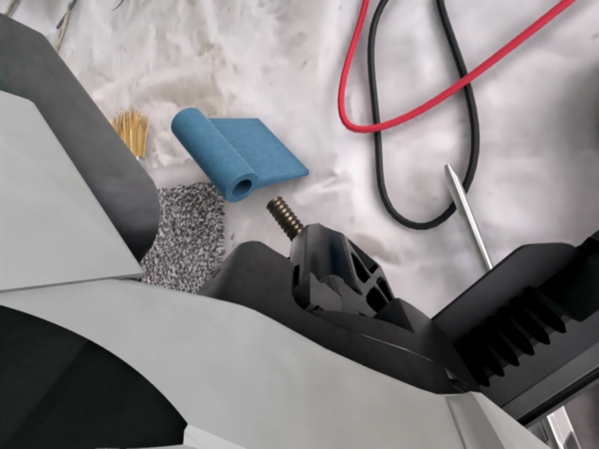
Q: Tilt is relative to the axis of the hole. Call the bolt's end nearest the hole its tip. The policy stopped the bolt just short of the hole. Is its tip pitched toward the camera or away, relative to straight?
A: Its tip is pitched away from the camera.
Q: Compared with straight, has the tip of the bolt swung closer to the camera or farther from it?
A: farther
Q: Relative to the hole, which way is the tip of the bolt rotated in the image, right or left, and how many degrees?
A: Right, 3.5 degrees
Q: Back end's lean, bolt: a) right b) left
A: b
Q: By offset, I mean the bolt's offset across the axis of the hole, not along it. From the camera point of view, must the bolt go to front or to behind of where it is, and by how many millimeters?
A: To front, 5 mm
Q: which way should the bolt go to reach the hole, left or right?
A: left
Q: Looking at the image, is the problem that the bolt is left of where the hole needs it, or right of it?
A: It's right of it.
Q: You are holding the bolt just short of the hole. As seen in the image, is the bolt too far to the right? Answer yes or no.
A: Yes
